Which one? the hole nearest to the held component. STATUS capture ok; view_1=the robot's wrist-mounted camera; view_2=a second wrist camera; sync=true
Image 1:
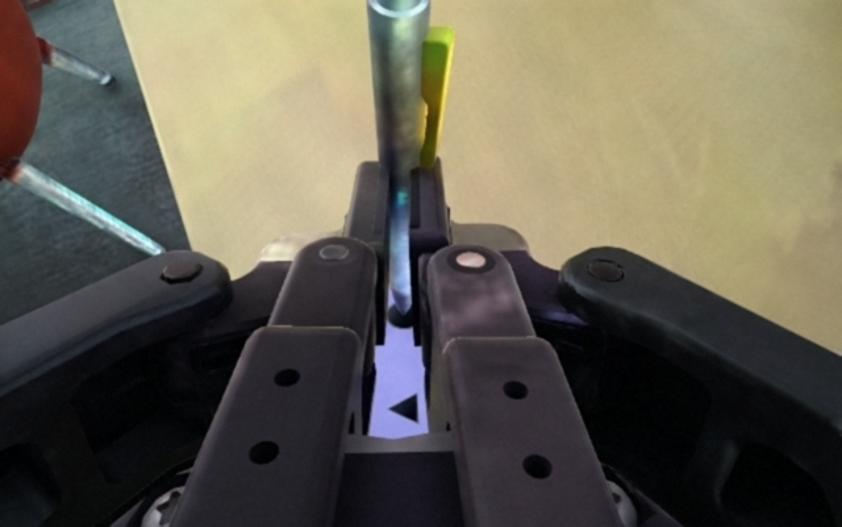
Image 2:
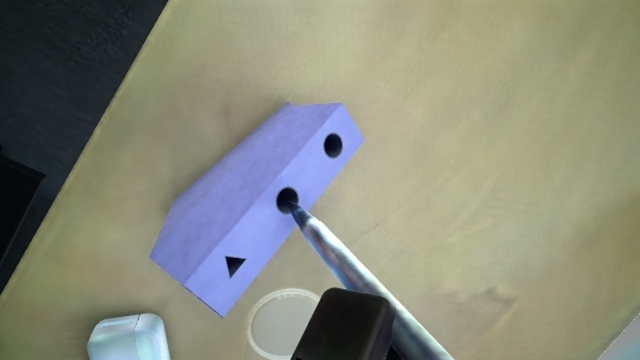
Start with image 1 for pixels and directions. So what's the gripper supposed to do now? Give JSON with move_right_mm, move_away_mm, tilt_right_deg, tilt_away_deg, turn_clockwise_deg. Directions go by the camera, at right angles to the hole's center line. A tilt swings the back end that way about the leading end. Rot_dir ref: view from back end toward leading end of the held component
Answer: {"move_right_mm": 0.3, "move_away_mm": 0.5, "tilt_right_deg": 0, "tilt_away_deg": 19, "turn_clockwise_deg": 0}
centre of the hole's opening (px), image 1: [404, 315]
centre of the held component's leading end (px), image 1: [403, 314]
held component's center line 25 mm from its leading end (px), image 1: [403, 285]
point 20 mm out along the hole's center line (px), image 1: [404, 274]
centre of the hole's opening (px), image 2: [287, 200]
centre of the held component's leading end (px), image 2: [287, 201]
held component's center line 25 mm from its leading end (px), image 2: [308, 225]
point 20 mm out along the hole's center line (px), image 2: [315, 207]
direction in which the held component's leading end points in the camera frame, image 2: [-0.39, -0.32, 0.86]
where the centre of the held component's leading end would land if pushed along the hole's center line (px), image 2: [286, 200]
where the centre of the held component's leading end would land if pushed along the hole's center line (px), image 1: [403, 316]
